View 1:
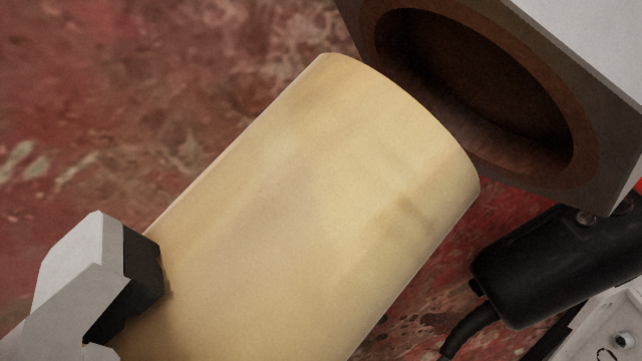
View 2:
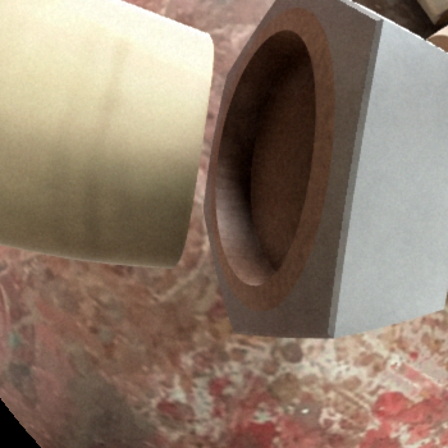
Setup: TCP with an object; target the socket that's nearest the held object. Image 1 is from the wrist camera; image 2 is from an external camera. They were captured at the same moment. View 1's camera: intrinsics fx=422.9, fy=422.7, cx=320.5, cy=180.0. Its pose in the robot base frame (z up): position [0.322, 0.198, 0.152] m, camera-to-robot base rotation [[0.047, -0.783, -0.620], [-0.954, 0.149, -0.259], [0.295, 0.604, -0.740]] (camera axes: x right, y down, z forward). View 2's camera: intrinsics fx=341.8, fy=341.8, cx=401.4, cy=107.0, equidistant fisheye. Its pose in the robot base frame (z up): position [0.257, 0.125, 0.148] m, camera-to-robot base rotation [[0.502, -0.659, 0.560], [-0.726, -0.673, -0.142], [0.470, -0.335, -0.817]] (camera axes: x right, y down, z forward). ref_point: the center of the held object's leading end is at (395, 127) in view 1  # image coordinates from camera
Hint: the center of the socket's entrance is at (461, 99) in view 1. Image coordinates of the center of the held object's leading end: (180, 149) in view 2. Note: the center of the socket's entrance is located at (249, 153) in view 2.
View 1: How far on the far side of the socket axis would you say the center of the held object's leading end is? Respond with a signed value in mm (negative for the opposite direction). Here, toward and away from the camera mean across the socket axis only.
+7.7
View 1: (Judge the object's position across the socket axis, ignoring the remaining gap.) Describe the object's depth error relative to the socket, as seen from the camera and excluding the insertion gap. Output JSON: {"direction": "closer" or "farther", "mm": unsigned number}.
{"direction": "farther", "mm": 7.7}
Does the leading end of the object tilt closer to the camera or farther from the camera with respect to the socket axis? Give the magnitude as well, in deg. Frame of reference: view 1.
0°
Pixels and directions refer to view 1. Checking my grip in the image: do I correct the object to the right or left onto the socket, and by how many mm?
Right, 8.3 mm
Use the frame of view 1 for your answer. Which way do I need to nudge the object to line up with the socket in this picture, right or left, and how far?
Right, 8.3 mm
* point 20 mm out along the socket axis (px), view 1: (411, 158)
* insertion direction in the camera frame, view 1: [0.66, -0.75, 0.06]
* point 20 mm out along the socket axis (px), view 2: (165, 136)
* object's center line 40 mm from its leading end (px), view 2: (30, 110)
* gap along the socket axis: 14.5 mm
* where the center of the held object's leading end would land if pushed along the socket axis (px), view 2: (234, 159)
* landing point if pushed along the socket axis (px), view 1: (429, 88)
